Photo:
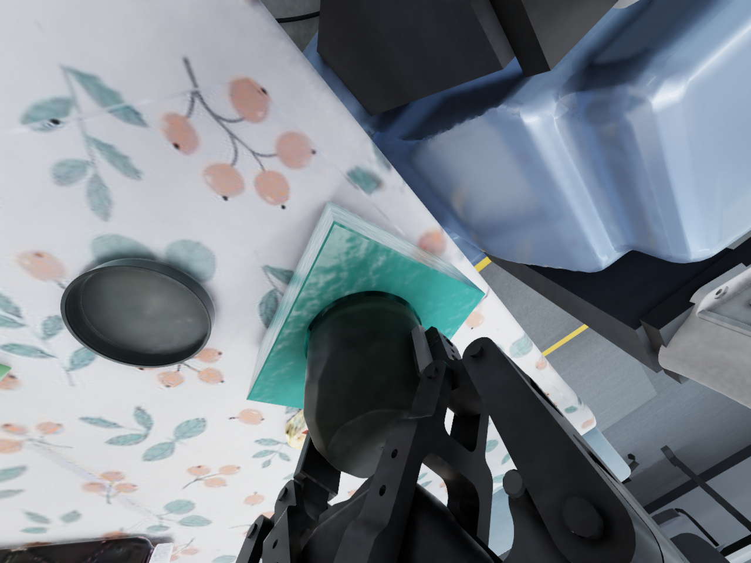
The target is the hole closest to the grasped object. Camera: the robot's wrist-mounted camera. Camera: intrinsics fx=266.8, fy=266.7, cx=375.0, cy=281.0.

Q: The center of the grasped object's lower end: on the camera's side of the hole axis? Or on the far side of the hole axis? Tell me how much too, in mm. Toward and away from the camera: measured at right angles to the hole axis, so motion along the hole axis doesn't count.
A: camera's side, 0.3 mm

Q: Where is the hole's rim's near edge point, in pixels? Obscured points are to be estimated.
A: (352, 293)

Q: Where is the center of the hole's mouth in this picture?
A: (365, 342)

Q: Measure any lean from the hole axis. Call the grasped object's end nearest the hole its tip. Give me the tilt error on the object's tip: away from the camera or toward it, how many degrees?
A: Away from the camera, 3.7°

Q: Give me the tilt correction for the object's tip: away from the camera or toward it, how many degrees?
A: Toward the camera, 3.7°

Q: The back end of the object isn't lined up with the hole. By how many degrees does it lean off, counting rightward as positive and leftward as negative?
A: -4.4°

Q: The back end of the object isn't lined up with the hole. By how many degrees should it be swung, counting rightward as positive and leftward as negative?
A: +4.4°

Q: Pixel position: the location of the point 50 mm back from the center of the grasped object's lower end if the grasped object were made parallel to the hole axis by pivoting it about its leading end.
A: (385, 413)

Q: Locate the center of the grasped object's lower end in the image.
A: (367, 346)

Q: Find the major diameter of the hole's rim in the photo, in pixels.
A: 121 px

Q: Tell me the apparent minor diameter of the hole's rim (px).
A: 91 px

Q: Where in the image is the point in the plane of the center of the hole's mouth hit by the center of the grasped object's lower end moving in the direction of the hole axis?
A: (366, 342)
